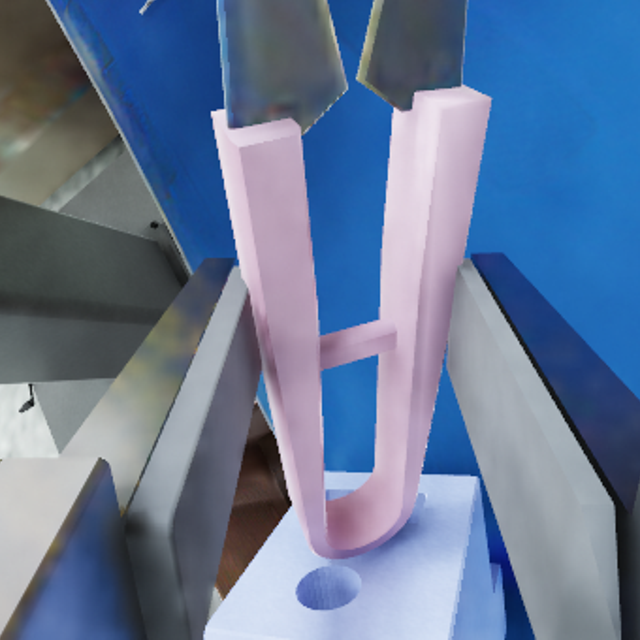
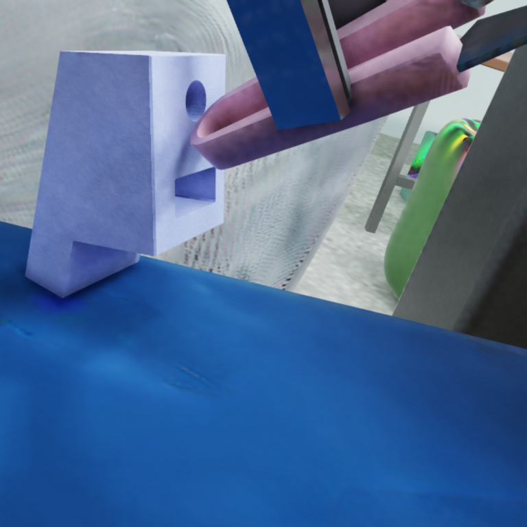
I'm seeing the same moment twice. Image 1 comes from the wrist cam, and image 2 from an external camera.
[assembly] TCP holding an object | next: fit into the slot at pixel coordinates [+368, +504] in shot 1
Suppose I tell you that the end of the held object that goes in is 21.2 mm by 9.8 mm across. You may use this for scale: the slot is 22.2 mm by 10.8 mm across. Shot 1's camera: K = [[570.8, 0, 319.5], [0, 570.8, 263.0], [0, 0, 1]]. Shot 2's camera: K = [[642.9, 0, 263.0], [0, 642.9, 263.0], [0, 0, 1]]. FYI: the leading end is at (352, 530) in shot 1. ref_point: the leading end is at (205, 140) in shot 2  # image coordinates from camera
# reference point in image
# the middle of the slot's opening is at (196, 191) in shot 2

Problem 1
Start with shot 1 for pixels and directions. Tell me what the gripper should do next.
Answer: Tilt the object's rear end 5° to the left and 28° away from the viewer, pivoting on its leading end. Turn it 38° clockwise, as seen from its rear end. Move the object 3.8 mm to the right and 14.2 mm away from the viewer. Then guide it straight in.

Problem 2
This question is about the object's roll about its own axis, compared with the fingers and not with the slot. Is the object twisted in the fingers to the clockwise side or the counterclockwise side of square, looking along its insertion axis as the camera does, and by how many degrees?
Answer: the counterclockwise side, 22 degrees

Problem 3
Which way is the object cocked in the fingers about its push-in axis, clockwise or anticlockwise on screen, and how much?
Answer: anticlockwise, 22°

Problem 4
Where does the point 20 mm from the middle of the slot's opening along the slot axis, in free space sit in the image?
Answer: (354, 410)

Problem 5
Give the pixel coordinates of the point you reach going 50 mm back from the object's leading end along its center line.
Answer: (351, 308)

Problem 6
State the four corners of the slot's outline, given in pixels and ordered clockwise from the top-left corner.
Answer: (326, 489), (427, 493), (417, 523), (308, 516)

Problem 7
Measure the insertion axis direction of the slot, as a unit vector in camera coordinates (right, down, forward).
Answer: [0.15, 0.98, 0.10]

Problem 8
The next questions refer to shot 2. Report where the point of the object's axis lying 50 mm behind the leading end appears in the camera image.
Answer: (353, 72)

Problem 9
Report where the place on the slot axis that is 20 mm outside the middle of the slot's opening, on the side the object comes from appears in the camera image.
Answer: (260, 200)

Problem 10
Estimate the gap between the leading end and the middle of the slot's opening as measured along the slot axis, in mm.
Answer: 3.7 mm

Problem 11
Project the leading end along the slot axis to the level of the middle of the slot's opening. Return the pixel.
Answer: (193, 139)

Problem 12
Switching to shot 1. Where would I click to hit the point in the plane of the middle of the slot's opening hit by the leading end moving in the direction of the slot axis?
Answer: (355, 549)
